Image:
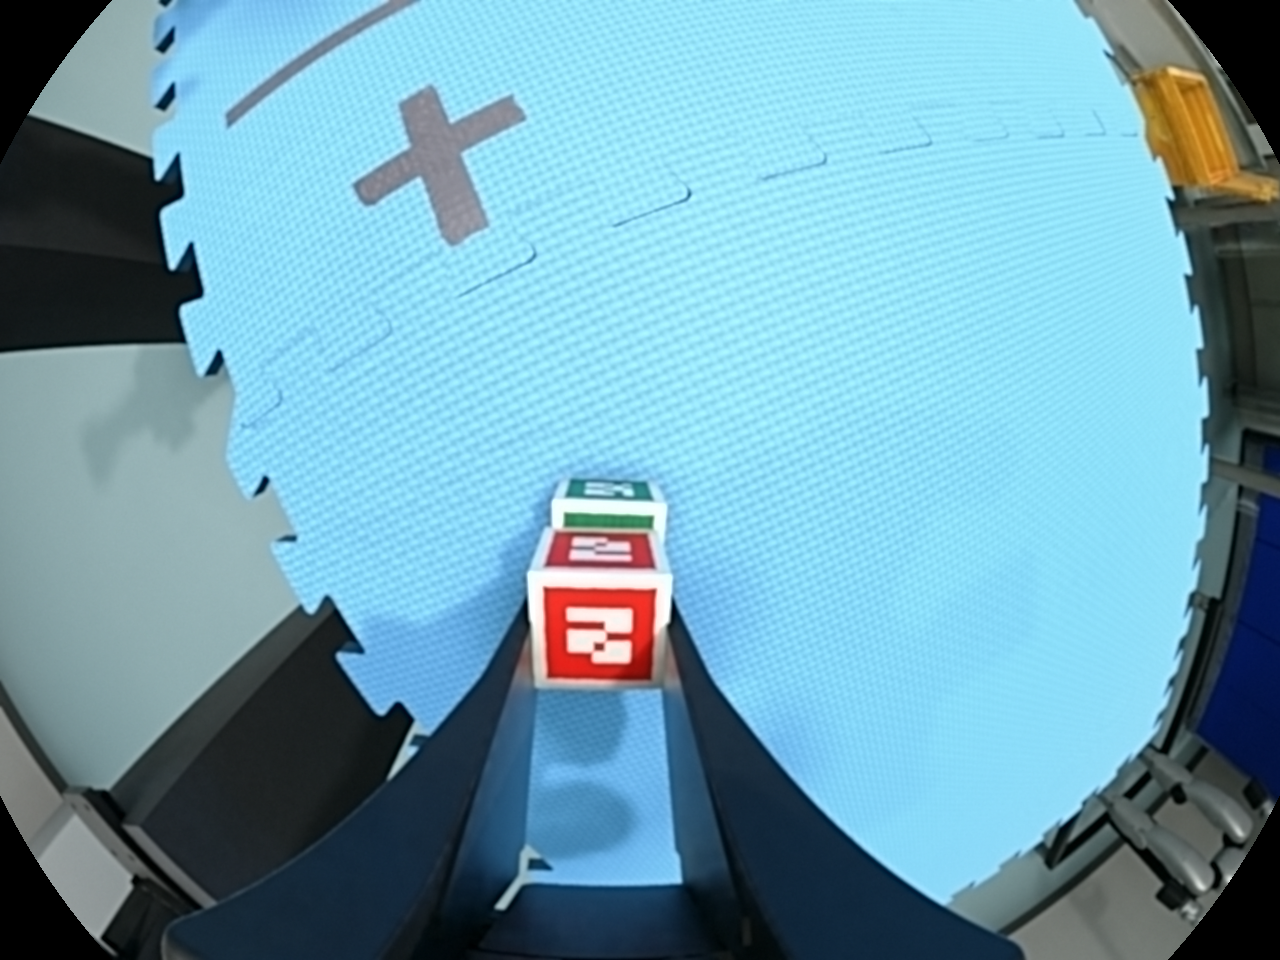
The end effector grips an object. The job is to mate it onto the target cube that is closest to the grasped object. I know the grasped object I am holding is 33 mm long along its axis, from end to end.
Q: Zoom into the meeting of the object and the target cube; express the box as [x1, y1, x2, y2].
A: [480, 440, 780, 740]
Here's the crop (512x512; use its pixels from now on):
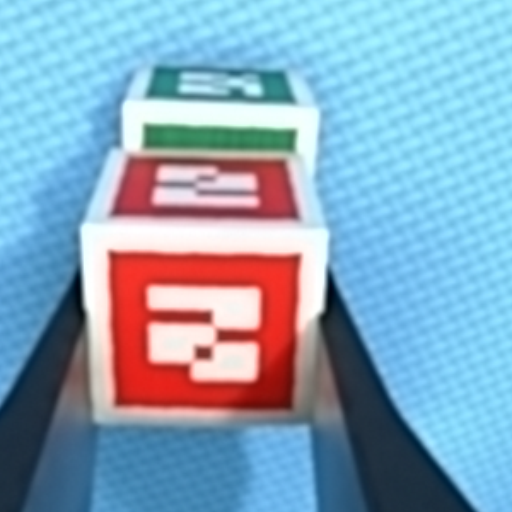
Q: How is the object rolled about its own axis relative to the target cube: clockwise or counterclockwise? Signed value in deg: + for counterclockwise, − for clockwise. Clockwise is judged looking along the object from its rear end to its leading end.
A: 1
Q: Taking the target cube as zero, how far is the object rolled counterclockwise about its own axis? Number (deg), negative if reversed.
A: 1
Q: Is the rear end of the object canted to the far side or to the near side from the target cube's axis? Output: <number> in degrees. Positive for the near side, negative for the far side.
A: 0
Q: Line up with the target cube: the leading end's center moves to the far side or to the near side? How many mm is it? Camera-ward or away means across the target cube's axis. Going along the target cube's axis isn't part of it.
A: Near side, 7.4 mm
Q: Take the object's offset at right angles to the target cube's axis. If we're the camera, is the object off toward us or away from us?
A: away from us
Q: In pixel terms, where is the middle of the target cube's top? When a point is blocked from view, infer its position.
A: (217, 198)
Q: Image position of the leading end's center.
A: (206, 238)
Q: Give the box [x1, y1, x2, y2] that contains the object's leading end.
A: [111, 147, 304, 319]
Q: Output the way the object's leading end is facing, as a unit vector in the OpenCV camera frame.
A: [-0.06, -0.23, 0.97]
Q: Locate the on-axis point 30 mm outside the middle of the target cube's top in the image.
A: (218, 276)
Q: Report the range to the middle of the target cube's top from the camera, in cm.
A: 14.6 cm
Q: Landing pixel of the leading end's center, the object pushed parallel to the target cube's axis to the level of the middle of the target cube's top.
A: (206, 237)
